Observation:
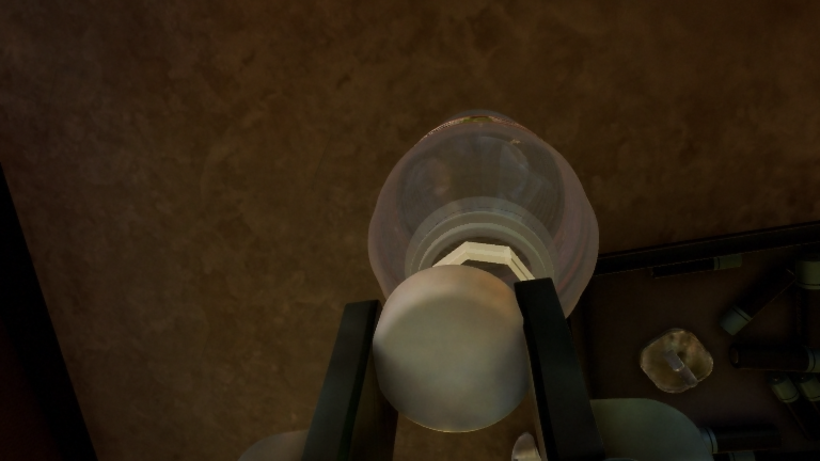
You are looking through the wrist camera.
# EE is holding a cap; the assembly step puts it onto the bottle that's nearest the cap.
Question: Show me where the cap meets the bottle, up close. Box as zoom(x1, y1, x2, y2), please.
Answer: zoom(300, 170, 580, 450)
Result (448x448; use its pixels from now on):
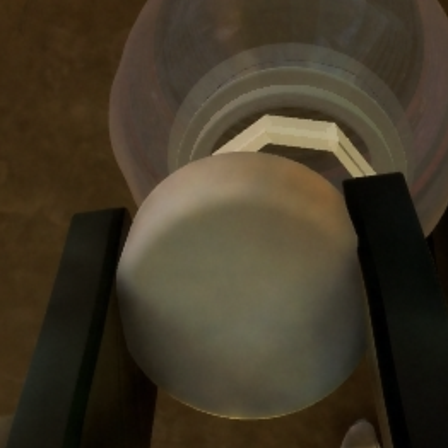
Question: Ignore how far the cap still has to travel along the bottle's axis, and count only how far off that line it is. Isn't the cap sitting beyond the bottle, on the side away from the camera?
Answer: Yes
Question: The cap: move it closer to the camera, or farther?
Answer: Closer
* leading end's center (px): (245, 265)
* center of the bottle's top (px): (289, 217)
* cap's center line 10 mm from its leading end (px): (243, 307)
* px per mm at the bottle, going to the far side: 7.5
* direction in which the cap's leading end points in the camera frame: [0.10, -0.24, 0.96]
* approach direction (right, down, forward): [0.12, -0.27, 0.96]
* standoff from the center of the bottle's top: 7.3 mm
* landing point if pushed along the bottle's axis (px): (248, 237)
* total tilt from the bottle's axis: 2°
